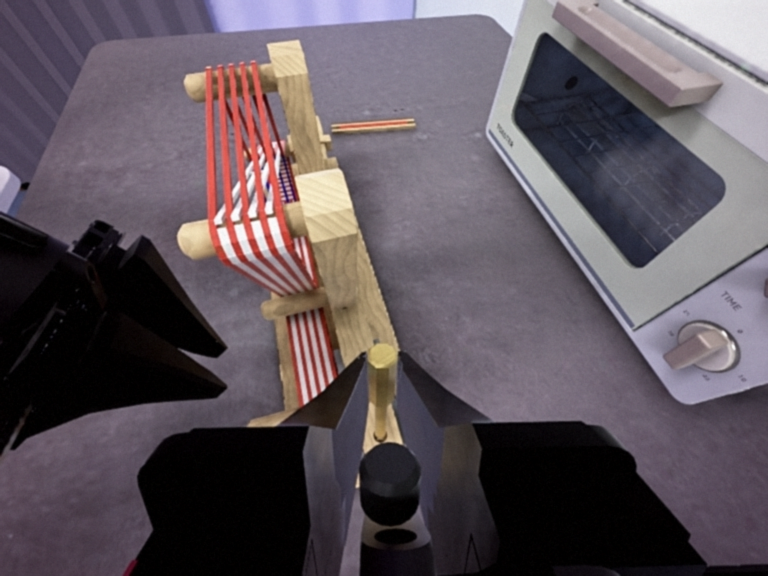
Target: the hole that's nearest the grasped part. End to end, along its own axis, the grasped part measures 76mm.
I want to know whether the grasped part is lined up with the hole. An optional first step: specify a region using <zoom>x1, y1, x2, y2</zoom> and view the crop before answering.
<zoom>340, 380, 440, 480</zoom>
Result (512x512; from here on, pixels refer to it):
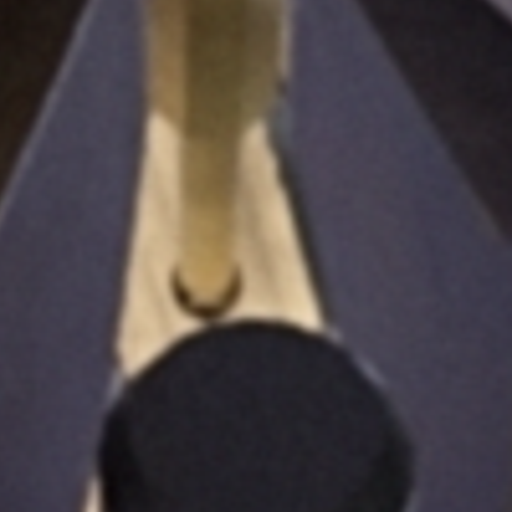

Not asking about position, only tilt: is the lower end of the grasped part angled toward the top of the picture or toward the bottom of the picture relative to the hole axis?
Down

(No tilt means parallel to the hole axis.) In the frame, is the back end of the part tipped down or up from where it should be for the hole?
up
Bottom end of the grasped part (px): (205, 274)
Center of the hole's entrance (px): (206, 282)
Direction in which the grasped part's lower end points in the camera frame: [-0.02, 0.72, 0.70]

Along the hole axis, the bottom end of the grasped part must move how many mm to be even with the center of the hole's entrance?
Hard to tell from nearly end-on: probably 0 to 16 mm. A look from the side would settle it.
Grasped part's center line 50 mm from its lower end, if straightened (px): (207, 181)
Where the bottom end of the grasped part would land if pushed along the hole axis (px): (205, 281)
